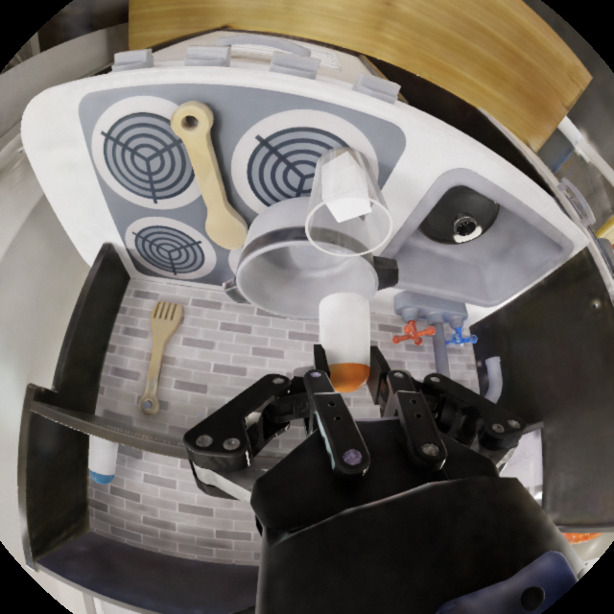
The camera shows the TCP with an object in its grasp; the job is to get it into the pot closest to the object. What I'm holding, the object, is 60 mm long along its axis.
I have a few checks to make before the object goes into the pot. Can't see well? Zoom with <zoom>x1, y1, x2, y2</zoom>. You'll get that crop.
<zoom>160, 50, 540, 430</zoom>
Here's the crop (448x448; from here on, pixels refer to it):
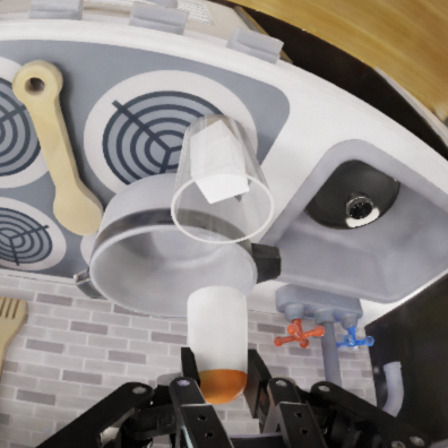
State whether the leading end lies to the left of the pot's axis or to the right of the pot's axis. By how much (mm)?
Right, 28.4 mm
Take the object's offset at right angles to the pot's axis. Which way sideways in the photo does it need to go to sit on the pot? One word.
left
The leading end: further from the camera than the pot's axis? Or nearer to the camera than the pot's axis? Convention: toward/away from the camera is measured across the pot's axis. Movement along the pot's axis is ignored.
Nearer
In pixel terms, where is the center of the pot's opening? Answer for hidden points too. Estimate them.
[173, 283]
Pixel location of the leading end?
[216, 299]
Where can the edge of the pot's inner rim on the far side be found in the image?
[176, 316]
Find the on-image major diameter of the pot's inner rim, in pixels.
160 px
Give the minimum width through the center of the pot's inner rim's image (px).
85 px
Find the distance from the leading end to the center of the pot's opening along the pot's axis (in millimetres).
33.8 mm
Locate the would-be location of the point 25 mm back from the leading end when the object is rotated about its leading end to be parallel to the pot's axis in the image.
[217, 340]
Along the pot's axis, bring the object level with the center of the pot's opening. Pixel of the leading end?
[214, 253]
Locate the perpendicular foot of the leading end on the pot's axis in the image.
[171, 325]
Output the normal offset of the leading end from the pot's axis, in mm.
47.1 mm
